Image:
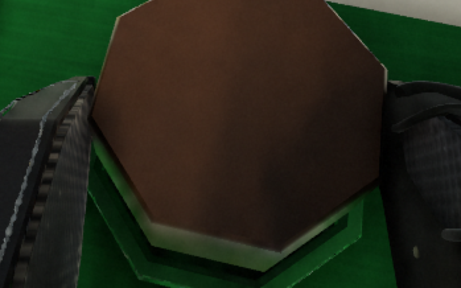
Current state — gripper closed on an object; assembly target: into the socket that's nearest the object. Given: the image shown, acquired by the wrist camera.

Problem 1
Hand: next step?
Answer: Move the object 2 mm to the far side. Then slide it straight in.
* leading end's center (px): (229, 132)
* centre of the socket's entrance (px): (226, 146)
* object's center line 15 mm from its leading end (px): (238, 99)
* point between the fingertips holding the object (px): (233, 90)
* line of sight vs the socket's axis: 21 degrees
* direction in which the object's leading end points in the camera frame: [0.00, 0.50, 0.87]
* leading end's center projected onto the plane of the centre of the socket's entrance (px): (222, 156)
